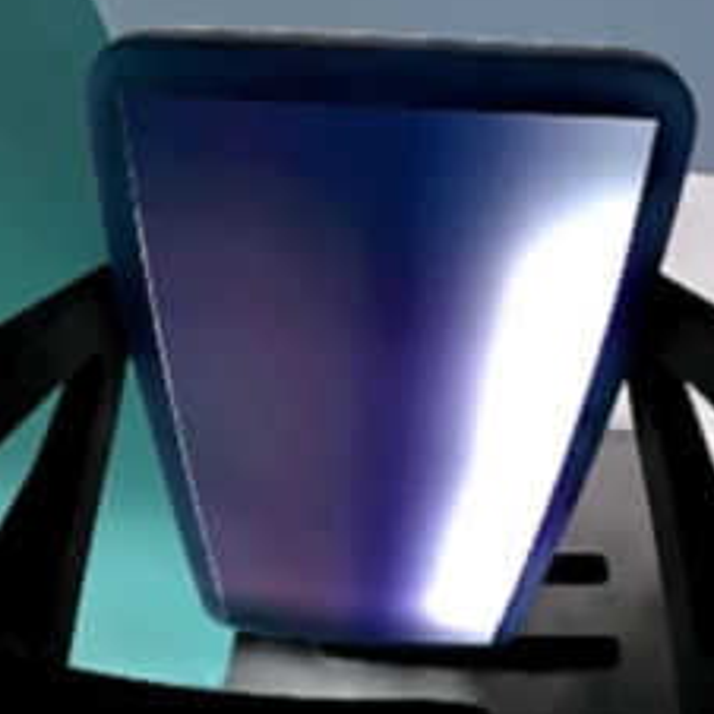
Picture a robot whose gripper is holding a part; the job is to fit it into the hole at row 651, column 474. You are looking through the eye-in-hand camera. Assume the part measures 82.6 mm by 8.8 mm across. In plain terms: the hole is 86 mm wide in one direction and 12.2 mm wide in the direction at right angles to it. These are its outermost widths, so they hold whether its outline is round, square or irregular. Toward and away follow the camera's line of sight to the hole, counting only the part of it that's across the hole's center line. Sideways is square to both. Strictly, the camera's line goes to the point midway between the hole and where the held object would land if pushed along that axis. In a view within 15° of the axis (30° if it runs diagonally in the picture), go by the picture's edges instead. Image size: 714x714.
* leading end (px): x=359, y=633
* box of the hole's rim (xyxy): [320, 621, 620, 671]
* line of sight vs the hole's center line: 26°
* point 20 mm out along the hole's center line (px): x=492, y=623
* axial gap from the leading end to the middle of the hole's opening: 4.0 mm
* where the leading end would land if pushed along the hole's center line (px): x=357, y=638
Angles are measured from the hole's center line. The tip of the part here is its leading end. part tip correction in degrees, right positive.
-4
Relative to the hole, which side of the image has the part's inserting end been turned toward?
Right
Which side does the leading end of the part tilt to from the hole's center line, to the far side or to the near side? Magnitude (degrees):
3° to the far side
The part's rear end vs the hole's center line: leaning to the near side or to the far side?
near side
